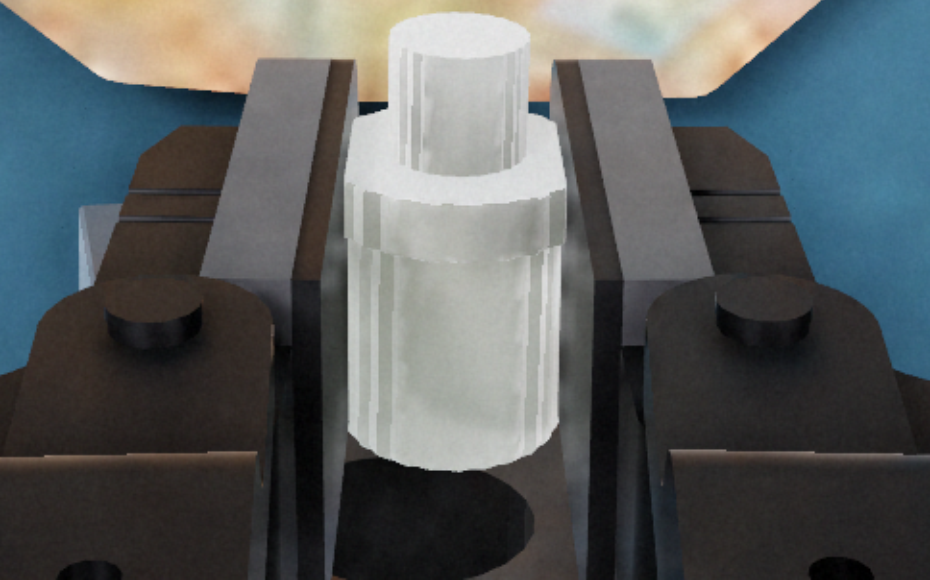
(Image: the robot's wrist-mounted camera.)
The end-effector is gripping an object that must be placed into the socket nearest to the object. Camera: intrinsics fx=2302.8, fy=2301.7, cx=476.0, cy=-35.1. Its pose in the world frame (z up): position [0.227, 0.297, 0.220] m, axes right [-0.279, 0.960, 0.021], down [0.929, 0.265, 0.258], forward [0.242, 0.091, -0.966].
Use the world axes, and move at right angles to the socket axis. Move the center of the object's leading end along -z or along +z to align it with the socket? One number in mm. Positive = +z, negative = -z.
-5.1

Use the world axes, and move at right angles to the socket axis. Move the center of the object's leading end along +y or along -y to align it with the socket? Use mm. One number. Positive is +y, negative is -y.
-2.9

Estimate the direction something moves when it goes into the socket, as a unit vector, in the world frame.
[0.97, 0.25, 0.00]

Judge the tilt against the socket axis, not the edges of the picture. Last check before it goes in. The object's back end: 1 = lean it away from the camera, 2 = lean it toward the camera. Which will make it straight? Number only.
1

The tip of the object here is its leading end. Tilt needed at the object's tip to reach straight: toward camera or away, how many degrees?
Toward, 2°

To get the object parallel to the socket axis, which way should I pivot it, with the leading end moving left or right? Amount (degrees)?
0 degrees

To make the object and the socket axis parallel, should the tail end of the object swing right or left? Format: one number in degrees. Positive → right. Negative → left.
0

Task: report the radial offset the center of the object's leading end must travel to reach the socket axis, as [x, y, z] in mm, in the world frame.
[0.7, -2.9, -5.1]

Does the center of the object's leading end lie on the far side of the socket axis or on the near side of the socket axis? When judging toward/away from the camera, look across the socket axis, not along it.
near side

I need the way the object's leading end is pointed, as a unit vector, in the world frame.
[0.97, 0.25, -0.04]
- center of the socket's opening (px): (402, 517)
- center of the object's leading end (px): (450, 421)
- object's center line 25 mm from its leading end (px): (458, 77)
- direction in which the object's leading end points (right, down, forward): [-0.03, 0.95, 0.30]
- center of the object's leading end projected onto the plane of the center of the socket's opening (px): (445, 555)
